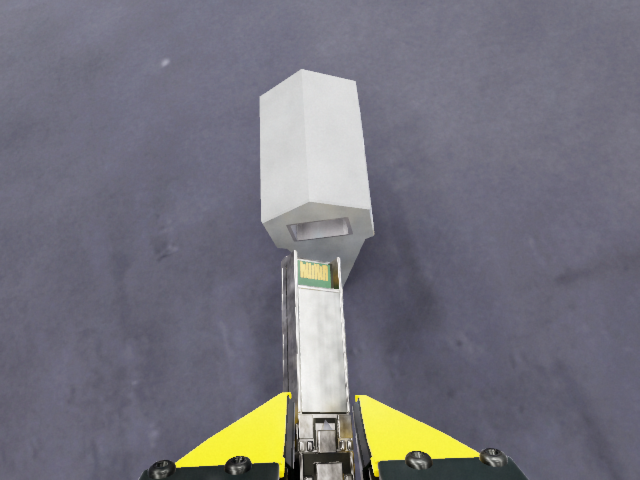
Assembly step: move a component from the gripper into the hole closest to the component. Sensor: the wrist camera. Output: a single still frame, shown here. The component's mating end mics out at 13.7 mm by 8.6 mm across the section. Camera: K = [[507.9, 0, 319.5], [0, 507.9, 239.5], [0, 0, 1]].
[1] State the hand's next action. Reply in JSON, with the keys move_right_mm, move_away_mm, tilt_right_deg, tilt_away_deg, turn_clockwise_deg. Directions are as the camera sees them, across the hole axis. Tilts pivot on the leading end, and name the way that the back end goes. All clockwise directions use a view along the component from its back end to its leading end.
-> {"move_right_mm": 3.0, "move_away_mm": 0.7, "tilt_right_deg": 1, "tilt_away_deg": 0, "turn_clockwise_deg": -37}
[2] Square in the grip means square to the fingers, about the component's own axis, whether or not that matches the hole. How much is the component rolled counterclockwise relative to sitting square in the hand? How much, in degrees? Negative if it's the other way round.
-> -27
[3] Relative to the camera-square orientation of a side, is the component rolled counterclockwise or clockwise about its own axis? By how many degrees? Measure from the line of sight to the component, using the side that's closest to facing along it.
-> 27 deg clockwise
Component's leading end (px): [310, 256]
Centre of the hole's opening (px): [320, 229]
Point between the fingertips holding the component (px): [325, 449]
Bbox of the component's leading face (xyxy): [280, 246, 341, 265]
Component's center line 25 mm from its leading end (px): [314, 351]
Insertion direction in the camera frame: [-0.06, -0.90, 0.42]
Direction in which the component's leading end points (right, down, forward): [-0.04, -0.91, 0.42]
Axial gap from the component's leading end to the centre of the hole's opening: 8.1 mm
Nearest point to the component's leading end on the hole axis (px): [322, 257]
